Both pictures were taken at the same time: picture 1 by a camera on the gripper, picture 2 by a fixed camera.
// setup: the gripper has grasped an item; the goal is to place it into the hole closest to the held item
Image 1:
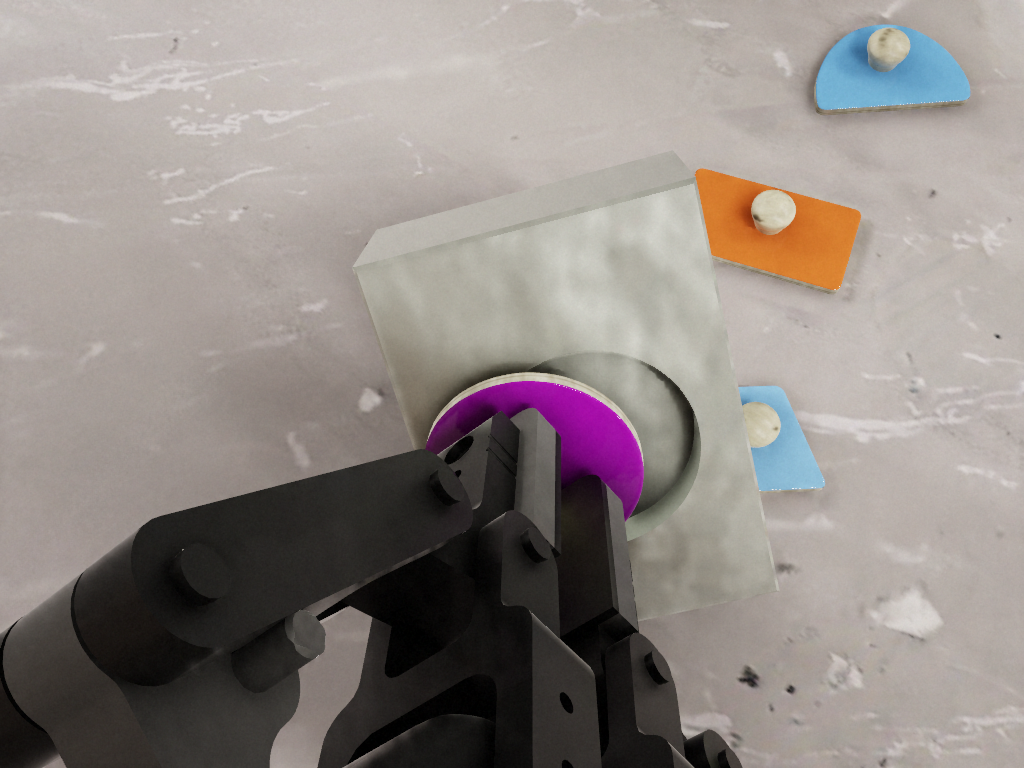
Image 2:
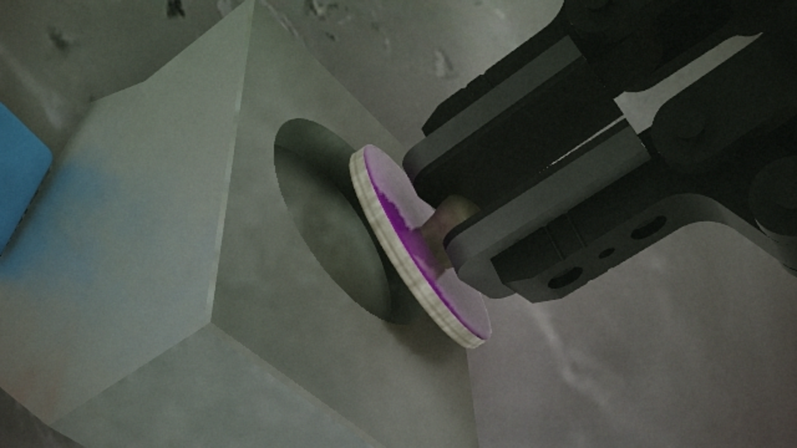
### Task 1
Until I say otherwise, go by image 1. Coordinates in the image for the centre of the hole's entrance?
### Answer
(591, 453)

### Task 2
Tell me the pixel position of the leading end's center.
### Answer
(533, 464)

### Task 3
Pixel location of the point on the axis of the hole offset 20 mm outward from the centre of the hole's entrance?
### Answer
(597, 501)

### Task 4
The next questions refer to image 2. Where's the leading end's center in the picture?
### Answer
(414, 250)

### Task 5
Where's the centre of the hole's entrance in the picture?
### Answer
(355, 219)

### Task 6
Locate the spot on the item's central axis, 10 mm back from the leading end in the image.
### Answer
(459, 221)

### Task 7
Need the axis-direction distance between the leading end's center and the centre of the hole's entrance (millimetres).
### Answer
5.1 mm

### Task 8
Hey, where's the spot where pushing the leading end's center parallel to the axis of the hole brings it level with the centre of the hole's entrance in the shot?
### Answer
(393, 263)

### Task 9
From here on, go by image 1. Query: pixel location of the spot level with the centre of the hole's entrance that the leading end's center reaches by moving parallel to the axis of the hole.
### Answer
(533, 452)

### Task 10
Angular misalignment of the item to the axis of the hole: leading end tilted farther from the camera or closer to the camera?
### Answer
closer

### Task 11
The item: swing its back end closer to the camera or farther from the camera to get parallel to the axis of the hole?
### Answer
closer

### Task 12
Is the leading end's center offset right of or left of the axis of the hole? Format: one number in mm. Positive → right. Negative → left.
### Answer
-11.4

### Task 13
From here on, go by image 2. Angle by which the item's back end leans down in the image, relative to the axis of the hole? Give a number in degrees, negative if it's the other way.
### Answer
0

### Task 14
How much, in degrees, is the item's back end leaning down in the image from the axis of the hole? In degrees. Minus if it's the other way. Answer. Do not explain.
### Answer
0

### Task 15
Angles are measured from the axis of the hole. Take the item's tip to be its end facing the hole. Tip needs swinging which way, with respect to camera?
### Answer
Away from the camera.

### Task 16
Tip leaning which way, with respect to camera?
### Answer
Toward the camera.
